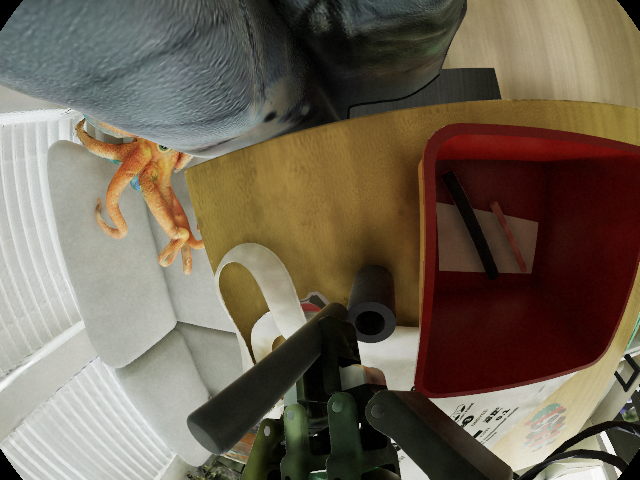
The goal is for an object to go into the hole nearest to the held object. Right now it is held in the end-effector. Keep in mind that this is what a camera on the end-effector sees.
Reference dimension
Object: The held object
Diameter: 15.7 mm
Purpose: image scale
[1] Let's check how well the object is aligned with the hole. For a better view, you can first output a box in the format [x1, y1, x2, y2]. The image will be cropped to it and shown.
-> [240, 220, 400, 380]
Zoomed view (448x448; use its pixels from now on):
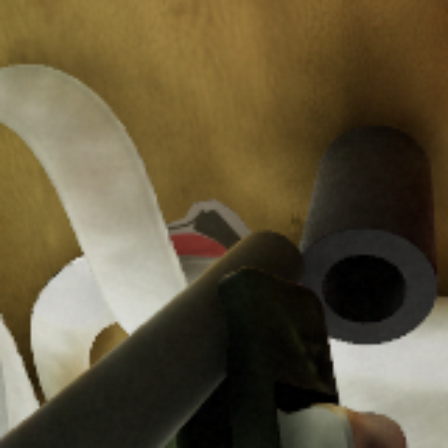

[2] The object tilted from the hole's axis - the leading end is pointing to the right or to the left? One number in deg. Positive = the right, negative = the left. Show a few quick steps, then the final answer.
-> Leading end at (272, 262)
50 mm back along its center line: (153, 381)
If it were straight, that would be at (217, 434)
The difference has a component of 71.3 px to the left
At about 6.44 px/mm, that's 71.3 / 6.44 = 11.1 mm
Its back end leans asin(11.1 / 50) = 13° that way, so its leading end points to the right
Answer: 13

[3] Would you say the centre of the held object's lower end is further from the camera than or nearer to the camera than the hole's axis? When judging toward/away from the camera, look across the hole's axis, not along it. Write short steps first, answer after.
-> Leading end at (272, 262), hole at (364, 290)
Gap along the axis ≈ 4.9 mm
Pushed straight in, it lands at (275, 250)
Its miss has a component of 23.6 px nearer to the camera
Scale that way ≈ 3.75 px/mm
Offset = 23.6 / 3.75 = 6.3 mm
Answer: nearer

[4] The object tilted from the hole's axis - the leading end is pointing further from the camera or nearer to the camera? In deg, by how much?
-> further, 8°

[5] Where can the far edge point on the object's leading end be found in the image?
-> (265, 294)

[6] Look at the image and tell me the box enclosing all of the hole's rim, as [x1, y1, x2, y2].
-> [321, 254, 407, 323]

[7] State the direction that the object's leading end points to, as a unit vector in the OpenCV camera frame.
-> [0.42, -0.13, 0.90]
